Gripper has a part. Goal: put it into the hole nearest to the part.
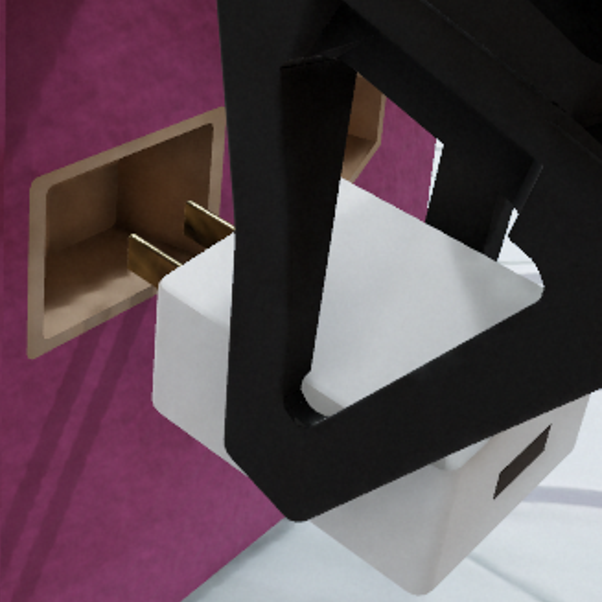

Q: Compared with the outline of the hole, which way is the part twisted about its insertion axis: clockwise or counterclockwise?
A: It's twisted counterclockwise.
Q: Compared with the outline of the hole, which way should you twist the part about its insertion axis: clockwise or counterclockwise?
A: Twist it clockwise.
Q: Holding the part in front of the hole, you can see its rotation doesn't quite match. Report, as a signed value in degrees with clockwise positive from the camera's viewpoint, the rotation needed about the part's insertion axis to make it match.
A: +11 degrees
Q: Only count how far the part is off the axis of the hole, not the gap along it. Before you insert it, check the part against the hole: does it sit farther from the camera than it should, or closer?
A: Farther
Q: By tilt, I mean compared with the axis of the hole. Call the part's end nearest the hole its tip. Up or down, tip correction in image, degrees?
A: Down 10°
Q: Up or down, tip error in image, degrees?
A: Up 10°
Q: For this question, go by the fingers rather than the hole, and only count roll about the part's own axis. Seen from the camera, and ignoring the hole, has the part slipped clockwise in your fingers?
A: No
